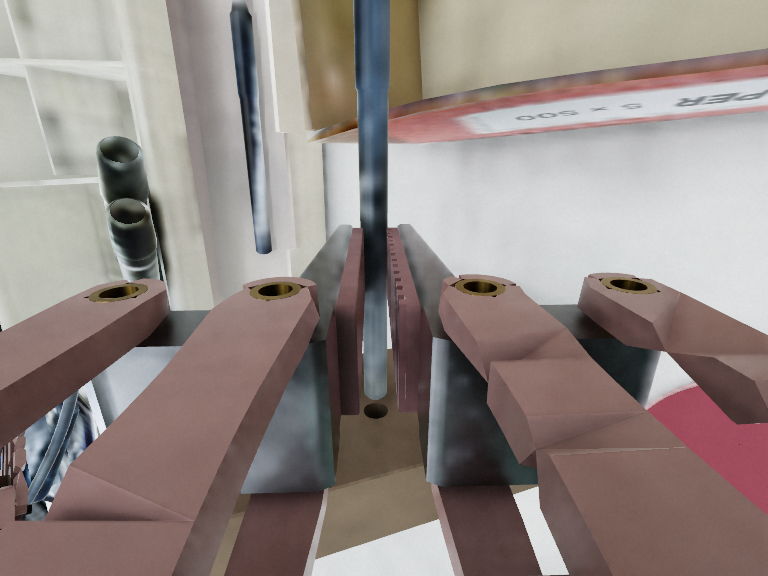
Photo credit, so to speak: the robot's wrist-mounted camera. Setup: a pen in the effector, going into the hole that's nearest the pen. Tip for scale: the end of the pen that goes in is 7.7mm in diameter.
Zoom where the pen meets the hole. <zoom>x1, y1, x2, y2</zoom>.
<zoom>300, 290, 450, 440</zoom>
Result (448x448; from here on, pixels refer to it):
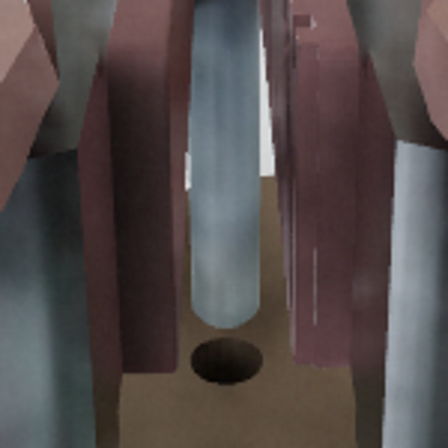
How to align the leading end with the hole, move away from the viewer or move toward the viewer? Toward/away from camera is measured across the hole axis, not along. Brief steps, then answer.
Leading end at (226, 310), hole at (226, 360)
Gap along the axis ≈ 5.0 mm
Pushed straight in, it lands at (225, 346)
Its miss has a component of 13.6 px away from the viewer
Scale that way ≈ 5.48 px/mm
Offset = 13.6 / 5.48 = 2.5 mm
So: Toward
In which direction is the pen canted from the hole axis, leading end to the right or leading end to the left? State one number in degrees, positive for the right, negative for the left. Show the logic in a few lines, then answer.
Leading end at (226, 310)
30 mm back along its center line: (223, 82)
If it were straight, that would be at (226, 72)
The difference has a component of 2.9 px to the left
At about 9.47 px/mm, that's 2.9 / 9.47 = 0.3 mm
Its tail end leans asin(0.3 / 30) = 1° that way, so its leading end points to the right
So: 1
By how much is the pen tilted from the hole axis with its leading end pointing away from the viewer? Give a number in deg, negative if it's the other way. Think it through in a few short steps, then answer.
If it were straight, the pen would be seen about 55° from end-on
It's seen about 50° from end-on
Its tail end leans 55 - 50 = 5° toward the viewer, so its leading end points away from the viewer
So: 5
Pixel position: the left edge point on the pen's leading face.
(192, 311)
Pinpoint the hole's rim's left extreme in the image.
(189, 360)
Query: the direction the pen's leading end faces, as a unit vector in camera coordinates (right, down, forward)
[0.00, 0.91, 0.42]
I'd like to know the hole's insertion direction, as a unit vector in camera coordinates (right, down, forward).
[-0.01, 0.94, 0.35]
